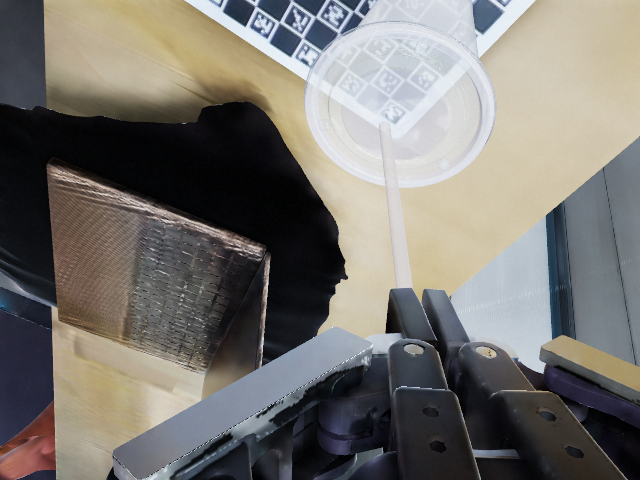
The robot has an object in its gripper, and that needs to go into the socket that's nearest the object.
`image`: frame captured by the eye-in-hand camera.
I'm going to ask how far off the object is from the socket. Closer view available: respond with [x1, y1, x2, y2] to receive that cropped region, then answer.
[340, 90, 440, 190]
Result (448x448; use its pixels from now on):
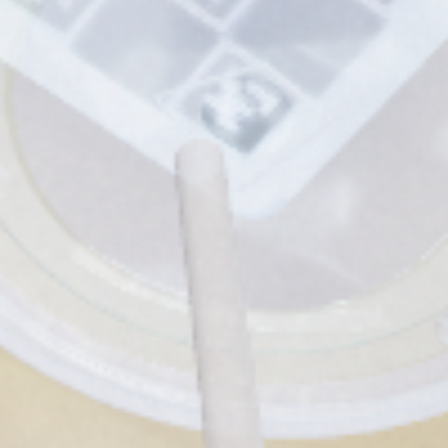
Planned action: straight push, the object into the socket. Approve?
No. Tilt the object's tail end 11° left and 9° away from the camera, pivoting on its leading end. Move the object 3.4 mm right. Then push it straight in.
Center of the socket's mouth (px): (236, 127)
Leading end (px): (199, 160)
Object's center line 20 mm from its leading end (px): (210, 249)
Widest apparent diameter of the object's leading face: 52 px
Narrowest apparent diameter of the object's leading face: 45 px
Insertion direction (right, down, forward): [0.23, -0.73, 0.64]
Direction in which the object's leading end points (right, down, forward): [0.03, -0.66, 0.75]
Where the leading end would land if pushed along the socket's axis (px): (207, 128)
